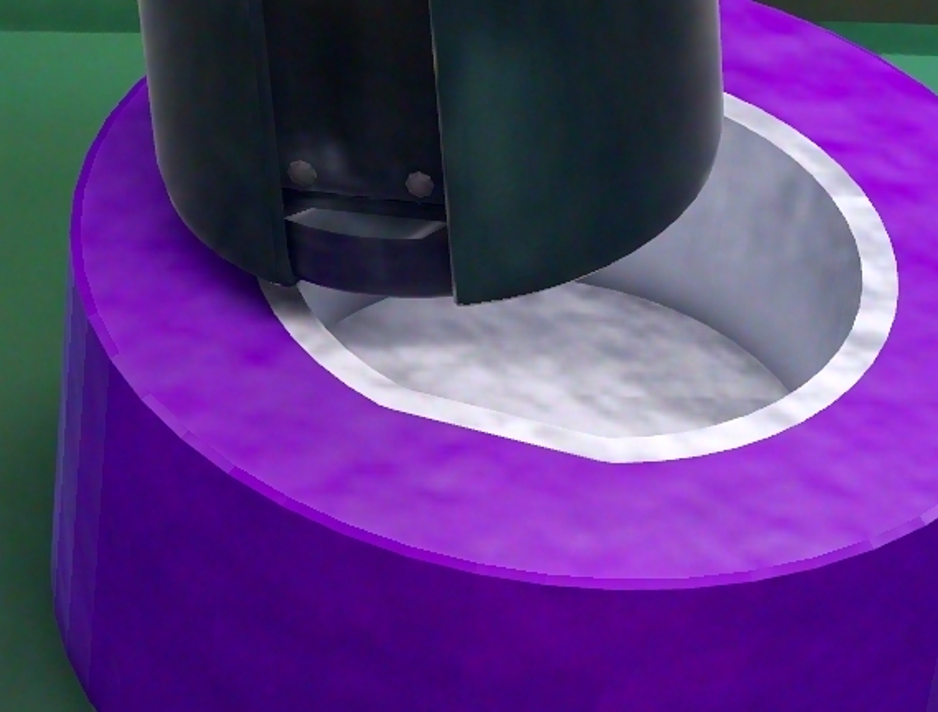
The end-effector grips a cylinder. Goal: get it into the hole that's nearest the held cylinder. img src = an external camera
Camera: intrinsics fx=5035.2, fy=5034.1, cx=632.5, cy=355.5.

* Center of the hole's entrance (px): (574, 248)
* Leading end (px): (441, 148)
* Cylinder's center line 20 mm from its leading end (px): (431, 26)
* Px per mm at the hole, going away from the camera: 4.5
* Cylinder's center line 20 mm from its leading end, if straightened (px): (455, 29)
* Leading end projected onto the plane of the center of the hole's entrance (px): (435, 207)
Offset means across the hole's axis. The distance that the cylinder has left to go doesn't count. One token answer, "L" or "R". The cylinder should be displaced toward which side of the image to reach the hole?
R
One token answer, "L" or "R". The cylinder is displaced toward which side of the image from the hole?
L
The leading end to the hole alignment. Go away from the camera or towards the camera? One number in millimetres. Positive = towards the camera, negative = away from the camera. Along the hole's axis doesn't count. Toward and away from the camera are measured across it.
5.1
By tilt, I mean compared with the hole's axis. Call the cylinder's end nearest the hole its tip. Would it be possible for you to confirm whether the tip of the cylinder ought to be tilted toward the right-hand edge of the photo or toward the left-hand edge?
It ought to be tilted toward the left-hand edge.
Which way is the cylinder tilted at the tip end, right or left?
Right
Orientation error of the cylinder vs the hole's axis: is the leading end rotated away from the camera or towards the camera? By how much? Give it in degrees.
Towards, 1°
